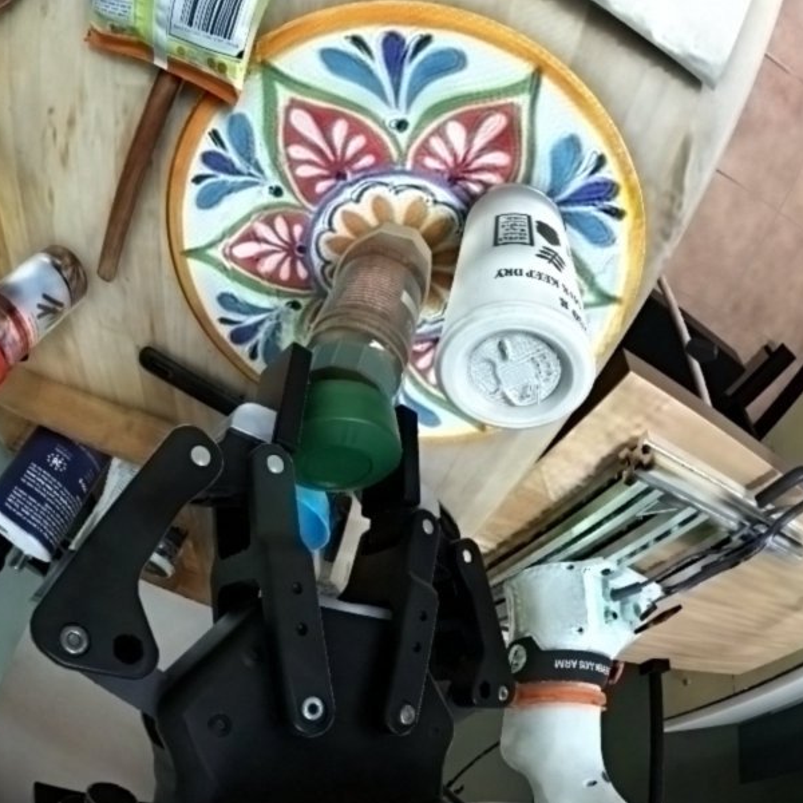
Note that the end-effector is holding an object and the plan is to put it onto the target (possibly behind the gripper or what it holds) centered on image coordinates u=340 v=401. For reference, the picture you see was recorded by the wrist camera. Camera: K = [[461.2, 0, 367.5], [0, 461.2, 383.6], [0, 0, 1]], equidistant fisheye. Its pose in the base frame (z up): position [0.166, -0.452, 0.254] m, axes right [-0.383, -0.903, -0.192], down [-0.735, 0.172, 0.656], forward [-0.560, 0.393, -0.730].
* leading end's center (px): (335, 421)
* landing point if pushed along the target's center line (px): (341, 402)
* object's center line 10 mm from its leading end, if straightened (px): (327, 444)
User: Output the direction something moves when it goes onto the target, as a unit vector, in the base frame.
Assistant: [0.00, 0.00, -1.00]
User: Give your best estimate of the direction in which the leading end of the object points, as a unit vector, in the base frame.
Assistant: [0.17, 0.20, -0.97]
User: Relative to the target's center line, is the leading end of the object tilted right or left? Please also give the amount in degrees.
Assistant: 15° left
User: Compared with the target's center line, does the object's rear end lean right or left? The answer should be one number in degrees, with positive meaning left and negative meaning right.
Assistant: -15
